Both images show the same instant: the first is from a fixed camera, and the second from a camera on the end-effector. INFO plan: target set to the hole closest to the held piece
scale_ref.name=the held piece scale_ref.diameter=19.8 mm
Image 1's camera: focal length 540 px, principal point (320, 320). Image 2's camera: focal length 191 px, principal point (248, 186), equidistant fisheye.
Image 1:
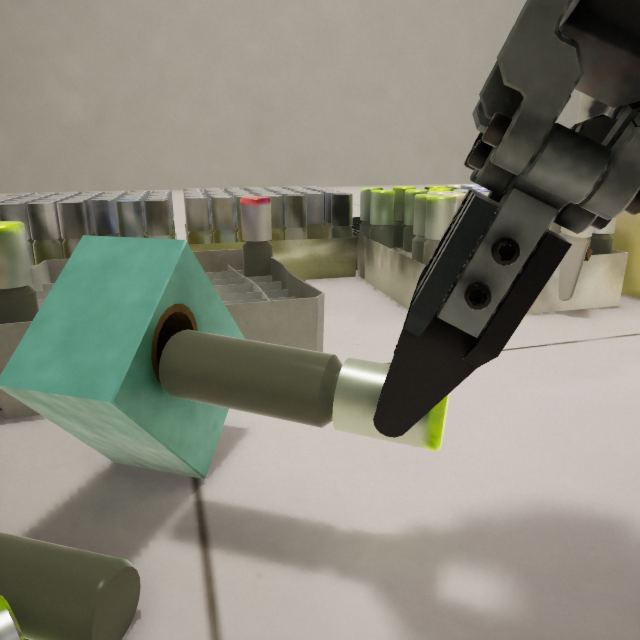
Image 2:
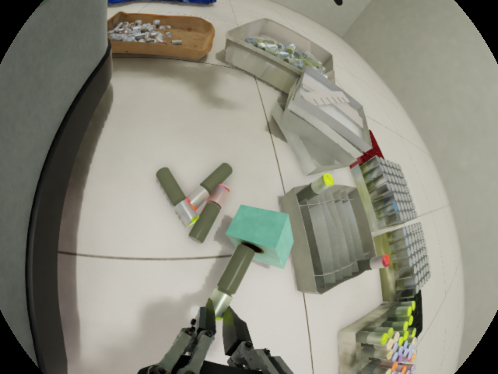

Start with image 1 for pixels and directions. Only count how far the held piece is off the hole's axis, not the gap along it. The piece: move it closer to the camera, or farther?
Farther
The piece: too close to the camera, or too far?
Too close
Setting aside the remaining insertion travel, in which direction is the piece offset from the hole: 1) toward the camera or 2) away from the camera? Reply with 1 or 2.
1
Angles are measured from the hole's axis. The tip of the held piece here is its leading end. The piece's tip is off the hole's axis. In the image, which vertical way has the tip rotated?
Up
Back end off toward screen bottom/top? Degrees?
Toward screen bottom, 3°
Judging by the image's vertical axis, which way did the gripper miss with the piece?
Down
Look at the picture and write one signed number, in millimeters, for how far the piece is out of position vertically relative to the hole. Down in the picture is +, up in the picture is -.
+4.7 mm
